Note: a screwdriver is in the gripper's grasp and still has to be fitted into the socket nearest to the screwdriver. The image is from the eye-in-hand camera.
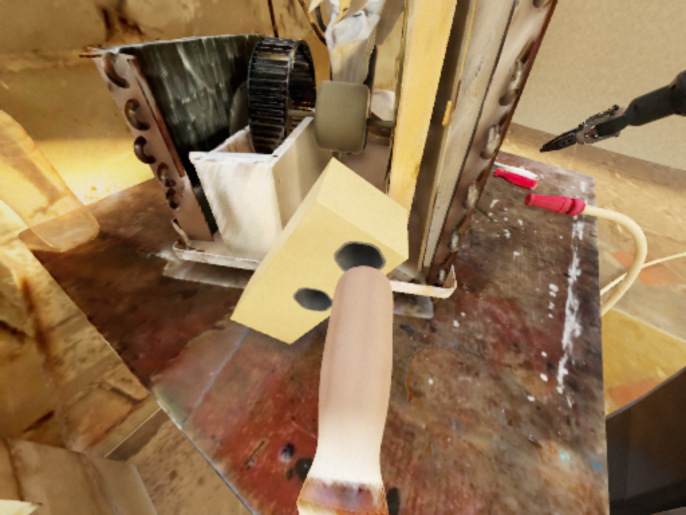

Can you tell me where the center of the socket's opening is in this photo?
(359, 259)
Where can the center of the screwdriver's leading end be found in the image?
(365, 275)
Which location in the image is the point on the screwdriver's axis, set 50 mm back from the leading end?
(357, 364)
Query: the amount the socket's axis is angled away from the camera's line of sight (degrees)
46 degrees
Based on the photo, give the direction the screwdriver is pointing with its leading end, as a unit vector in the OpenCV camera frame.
[0.13, -0.78, 0.62]
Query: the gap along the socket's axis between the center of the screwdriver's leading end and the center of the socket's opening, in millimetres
30.8 mm
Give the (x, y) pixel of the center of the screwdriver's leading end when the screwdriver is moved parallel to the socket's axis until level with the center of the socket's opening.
(369, 240)
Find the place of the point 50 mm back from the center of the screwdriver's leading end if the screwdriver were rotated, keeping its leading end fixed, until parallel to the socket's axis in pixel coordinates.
(355, 360)
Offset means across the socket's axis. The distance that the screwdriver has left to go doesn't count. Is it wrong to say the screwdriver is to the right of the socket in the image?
No
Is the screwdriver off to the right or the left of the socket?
It's off to the right.
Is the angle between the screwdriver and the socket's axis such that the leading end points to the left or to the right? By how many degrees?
left, 1 degree
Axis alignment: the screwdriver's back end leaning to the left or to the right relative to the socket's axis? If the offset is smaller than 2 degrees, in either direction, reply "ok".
ok
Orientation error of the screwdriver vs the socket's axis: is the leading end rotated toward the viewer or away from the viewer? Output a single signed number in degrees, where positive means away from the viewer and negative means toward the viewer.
-6
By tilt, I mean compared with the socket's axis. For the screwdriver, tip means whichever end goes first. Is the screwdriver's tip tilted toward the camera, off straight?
Yes.
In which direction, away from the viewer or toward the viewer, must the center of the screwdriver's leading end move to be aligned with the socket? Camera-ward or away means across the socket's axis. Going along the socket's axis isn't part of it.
away
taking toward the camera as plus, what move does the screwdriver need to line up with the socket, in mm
-20.0 mm
